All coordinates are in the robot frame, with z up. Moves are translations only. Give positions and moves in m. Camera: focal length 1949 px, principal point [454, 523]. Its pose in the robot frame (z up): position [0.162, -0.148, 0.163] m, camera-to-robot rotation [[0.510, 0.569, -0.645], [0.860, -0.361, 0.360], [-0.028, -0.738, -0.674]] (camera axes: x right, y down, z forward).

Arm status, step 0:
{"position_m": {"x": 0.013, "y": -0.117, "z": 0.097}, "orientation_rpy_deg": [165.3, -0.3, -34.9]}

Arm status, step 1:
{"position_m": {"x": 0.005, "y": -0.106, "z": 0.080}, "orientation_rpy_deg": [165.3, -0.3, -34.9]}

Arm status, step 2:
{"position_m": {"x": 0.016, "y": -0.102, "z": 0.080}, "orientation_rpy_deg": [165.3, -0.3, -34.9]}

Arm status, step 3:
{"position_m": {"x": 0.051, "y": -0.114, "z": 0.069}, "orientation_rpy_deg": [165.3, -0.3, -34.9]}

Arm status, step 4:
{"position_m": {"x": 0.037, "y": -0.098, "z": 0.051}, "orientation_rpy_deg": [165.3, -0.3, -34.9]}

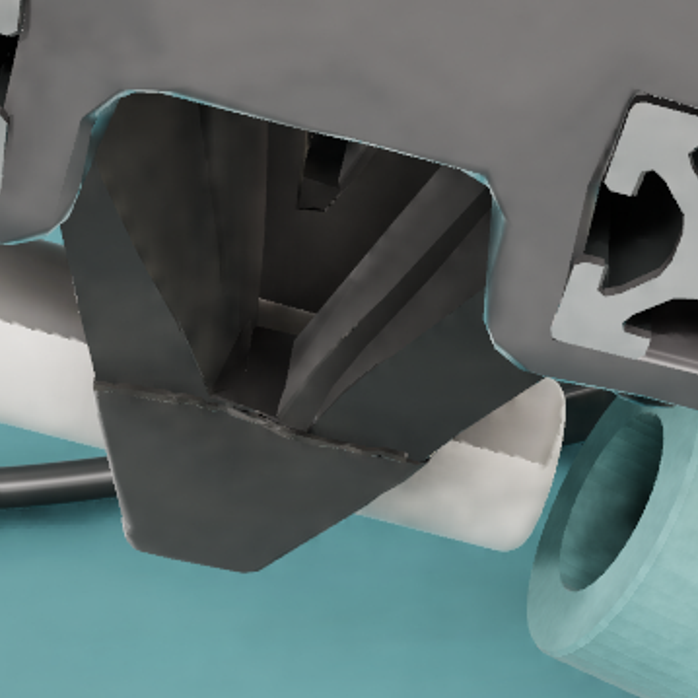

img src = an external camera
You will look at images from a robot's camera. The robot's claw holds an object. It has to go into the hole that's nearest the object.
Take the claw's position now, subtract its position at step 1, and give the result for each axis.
{"x": 0.032, "y": 0.008, "z": -0.029}
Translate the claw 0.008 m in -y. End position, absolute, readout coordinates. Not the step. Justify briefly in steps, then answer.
Now at {"x": 0.037, "y": -0.098, "z": 0.051}
Move by {"x": 0.000, "y": -0.008, "z": 0.000}
x: 0.037 + 0.000 = 0.037
y: -0.098 - 0.008 = -0.106
z: 0.051 + 0.000 = 0.051
So: {"x": 0.037, "y": -0.106, "z": 0.051}
